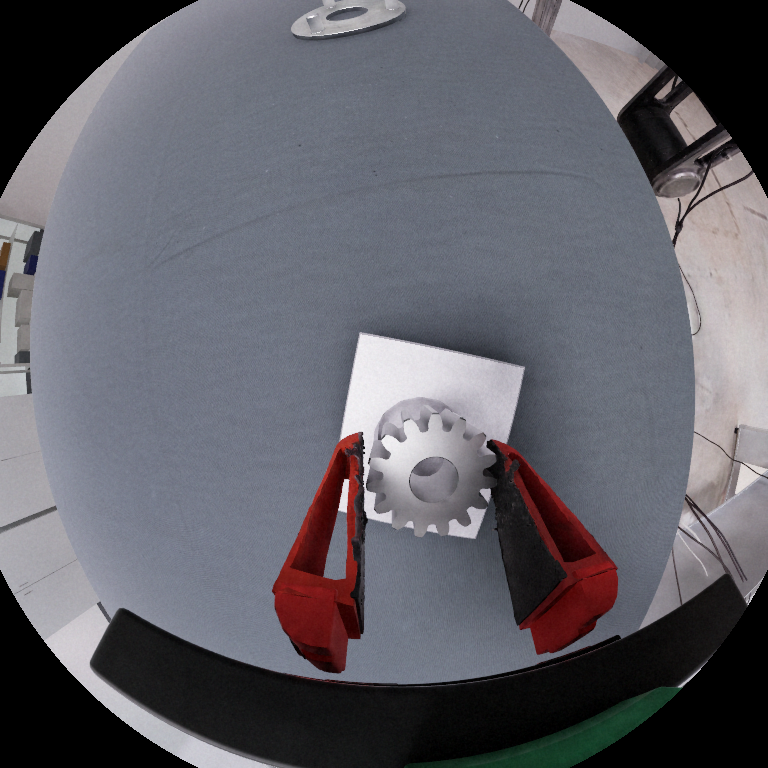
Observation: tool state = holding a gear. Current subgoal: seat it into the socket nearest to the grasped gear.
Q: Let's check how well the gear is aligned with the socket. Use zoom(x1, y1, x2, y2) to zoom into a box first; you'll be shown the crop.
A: zoom(310, 370, 520, 580)
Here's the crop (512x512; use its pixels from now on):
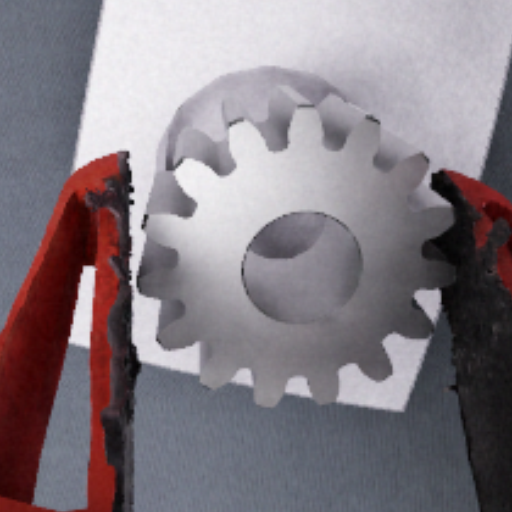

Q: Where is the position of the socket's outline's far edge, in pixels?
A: [266, 287]

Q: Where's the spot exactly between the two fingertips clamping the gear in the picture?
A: [289, 202]

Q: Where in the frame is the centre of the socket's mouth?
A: [268, 181]

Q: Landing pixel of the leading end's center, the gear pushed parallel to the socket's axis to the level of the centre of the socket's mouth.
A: [279, 176]

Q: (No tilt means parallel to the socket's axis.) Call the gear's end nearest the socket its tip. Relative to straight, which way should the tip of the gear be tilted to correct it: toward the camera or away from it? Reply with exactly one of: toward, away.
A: toward

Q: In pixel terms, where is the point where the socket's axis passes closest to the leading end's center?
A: [266, 221]

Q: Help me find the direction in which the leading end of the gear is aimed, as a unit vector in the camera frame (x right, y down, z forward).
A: [0.02, -0.02, 1.00]

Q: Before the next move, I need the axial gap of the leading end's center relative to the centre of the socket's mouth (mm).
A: 25

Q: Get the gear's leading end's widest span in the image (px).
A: 259

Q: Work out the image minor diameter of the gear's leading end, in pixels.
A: 244

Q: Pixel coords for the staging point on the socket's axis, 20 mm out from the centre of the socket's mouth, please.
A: [267, 212]

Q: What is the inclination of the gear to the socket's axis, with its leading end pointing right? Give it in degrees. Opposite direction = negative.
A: -6

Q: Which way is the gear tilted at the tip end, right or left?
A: Left

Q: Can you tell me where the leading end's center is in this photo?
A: [280, 215]

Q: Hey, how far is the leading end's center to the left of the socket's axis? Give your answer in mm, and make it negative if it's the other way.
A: -2

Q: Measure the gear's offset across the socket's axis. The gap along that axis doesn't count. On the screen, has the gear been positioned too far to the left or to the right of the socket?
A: It has been positioned too far to the right.

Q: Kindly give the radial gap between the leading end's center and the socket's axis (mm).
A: 2
